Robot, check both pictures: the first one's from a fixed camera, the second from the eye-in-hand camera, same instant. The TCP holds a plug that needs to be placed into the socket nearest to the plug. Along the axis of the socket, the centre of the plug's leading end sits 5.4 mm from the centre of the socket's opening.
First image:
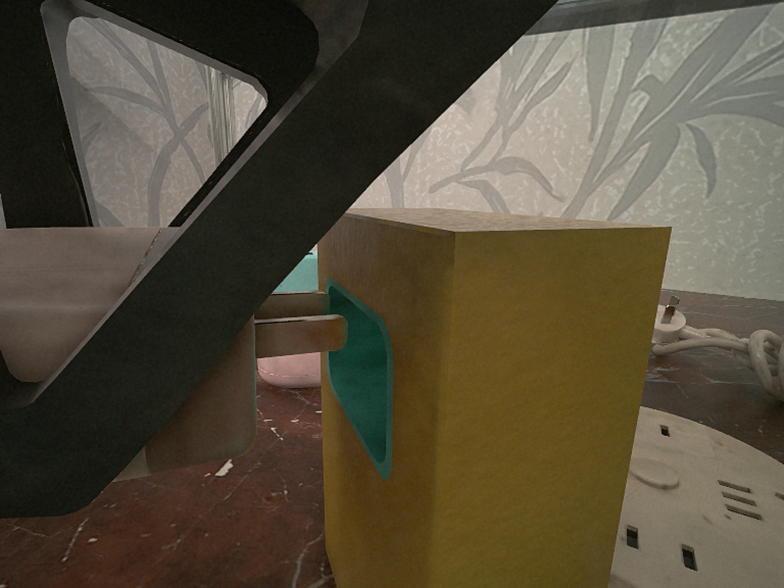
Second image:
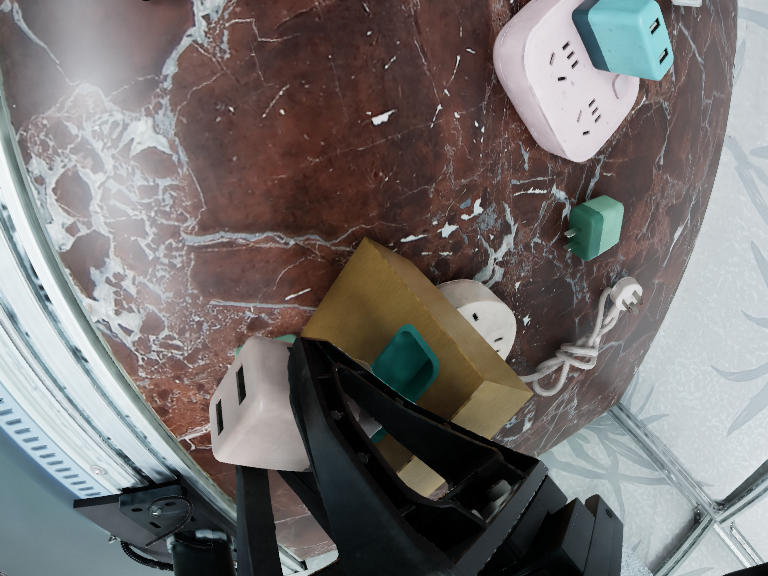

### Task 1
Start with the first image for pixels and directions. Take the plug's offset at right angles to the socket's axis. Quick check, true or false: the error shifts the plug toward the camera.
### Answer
True

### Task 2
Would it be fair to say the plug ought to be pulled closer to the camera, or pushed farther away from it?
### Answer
pushed

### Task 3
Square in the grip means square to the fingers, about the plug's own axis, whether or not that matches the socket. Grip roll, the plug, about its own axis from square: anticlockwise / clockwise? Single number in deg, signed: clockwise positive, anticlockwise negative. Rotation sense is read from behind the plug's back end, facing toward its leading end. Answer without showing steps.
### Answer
1.9

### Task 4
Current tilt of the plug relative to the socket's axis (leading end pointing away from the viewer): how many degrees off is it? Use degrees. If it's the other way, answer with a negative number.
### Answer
0.8

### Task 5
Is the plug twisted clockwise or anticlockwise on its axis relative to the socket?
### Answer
Clockwise

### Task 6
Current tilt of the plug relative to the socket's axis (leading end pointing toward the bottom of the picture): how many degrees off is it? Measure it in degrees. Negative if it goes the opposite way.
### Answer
1.6

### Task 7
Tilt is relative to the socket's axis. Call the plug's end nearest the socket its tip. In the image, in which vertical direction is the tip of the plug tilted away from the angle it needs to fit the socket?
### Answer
Down

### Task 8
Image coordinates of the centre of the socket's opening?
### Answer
[351, 362]

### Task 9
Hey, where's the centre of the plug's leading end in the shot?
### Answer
[337, 317]

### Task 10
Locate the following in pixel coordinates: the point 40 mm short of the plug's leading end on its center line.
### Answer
[78, 336]

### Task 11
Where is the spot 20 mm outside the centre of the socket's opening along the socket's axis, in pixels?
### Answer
[256, 376]

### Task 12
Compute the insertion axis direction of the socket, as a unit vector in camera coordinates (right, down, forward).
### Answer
[0.92, -0.08, 0.37]

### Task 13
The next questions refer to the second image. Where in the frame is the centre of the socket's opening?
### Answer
[389, 384]

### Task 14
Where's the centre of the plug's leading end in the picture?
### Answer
[380, 422]

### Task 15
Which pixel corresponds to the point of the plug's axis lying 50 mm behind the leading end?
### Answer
[261, 406]

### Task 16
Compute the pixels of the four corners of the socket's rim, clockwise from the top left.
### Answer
[405, 325], [438, 370], [373, 442], [351, 394]

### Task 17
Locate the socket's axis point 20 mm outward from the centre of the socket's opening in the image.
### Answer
[351, 375]

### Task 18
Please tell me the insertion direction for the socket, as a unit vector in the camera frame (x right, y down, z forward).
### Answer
[0.73, 0.33, 0.60]

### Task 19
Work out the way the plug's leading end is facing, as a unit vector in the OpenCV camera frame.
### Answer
[0.72, 0.32, 0.62]

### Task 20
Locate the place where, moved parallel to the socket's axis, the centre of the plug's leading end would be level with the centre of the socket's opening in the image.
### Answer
[390, 424]

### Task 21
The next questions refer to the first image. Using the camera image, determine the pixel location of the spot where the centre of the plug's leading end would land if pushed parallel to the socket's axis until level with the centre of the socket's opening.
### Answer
[364, 314]
